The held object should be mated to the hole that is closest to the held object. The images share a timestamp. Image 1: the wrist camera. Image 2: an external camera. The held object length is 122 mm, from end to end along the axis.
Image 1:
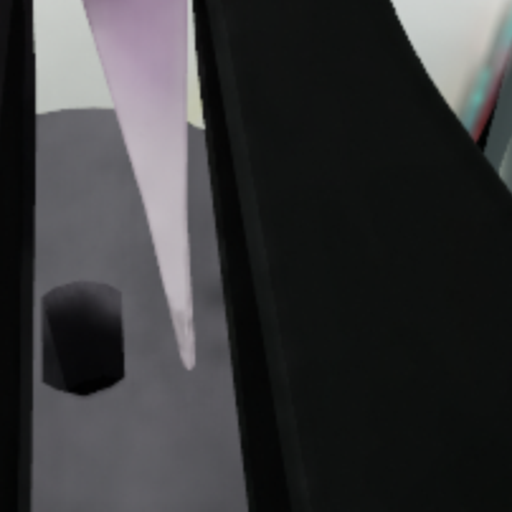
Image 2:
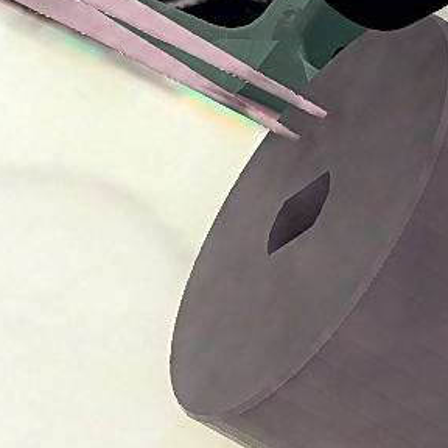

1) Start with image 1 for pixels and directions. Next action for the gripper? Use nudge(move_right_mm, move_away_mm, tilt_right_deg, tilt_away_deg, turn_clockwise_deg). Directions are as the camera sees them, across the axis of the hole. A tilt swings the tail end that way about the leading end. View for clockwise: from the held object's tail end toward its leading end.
nudge(-8.4, 2.7, -1, -4, 0)
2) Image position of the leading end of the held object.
(187, 335)
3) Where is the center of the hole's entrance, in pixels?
(82, 336)
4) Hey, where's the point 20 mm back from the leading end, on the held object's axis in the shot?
(166, 196)
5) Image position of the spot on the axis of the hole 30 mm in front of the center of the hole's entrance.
(35, 146)
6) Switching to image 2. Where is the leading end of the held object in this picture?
(310, 127)
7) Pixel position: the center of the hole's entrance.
(298, 213)
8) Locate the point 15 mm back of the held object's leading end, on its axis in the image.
(178, 54)
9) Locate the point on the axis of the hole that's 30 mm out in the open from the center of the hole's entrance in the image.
(33, 55)
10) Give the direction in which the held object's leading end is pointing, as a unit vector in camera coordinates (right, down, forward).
[0.88, 0.44, 0.19]
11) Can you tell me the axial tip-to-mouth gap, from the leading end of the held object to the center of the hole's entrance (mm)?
2.0
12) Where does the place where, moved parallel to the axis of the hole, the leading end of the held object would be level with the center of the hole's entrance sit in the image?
(327, 137)
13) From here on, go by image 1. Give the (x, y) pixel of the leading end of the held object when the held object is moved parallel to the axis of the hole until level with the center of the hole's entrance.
(189, 346)
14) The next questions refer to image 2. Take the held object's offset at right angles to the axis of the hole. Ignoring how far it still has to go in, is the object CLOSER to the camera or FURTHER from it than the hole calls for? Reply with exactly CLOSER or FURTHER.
FURTHER
